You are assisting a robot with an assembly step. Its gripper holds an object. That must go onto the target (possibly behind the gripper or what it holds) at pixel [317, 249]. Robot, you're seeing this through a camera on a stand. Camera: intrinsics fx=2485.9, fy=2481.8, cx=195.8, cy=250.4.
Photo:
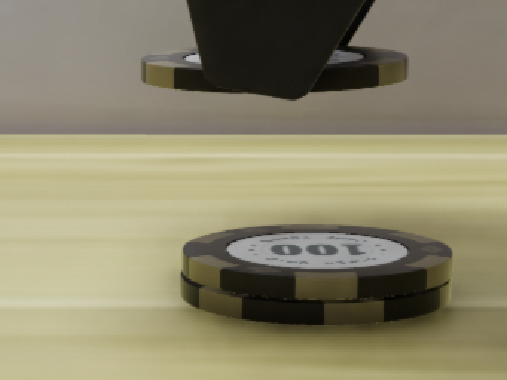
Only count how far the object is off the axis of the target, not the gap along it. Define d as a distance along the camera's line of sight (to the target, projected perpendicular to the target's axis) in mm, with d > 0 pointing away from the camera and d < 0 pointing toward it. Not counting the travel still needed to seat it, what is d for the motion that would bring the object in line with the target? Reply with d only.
-9
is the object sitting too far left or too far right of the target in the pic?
too far left
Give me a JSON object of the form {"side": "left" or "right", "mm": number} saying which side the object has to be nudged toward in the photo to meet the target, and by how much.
{"side": "right", "mm": 7}
